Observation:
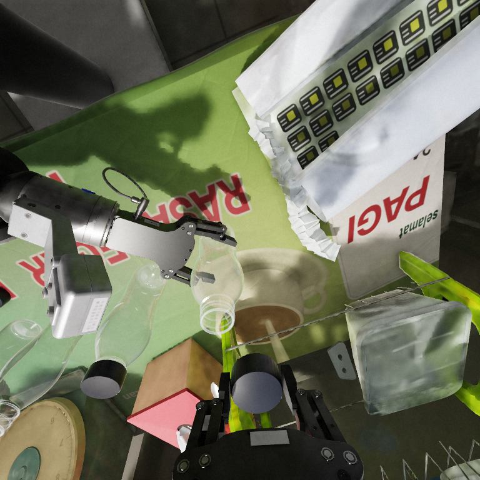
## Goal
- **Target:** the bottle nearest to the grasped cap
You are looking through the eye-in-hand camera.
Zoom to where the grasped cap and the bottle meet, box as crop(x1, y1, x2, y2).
crop(180, 280, 340, 440)
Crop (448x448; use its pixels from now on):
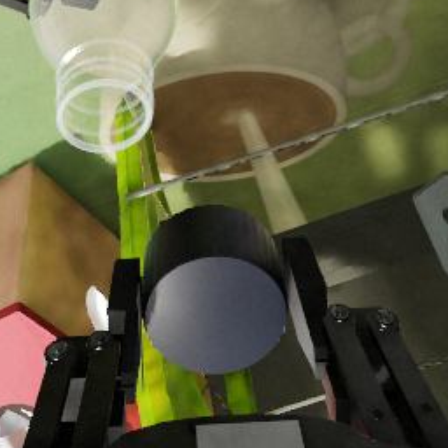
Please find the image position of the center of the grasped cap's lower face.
(210, 263)
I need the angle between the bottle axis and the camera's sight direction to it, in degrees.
45.6 degrees
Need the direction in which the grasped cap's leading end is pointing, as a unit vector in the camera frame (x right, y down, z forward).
[-0.02, -0.20, 0.98]
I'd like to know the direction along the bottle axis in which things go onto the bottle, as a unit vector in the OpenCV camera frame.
[-0.10, -0.42, 0.90]
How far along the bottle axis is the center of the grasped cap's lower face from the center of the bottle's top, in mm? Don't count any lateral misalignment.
42 mm
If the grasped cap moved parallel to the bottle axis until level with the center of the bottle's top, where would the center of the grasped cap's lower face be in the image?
(191, 148)
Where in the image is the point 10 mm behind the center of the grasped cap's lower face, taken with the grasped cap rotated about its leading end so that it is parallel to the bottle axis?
(216, 297)
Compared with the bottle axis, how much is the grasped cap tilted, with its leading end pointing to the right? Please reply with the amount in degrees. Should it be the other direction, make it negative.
4.1
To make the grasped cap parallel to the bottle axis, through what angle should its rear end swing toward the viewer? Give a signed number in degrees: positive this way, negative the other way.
-13.3
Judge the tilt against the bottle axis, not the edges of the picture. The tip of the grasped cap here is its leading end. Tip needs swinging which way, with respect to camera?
Toward the camera.
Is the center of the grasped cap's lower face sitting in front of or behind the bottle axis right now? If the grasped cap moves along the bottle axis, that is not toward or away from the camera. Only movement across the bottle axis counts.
behind
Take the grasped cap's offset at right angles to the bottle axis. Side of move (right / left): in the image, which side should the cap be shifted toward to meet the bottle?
Left
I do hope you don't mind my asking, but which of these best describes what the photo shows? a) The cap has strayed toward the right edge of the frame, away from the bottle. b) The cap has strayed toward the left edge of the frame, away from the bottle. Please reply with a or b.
a
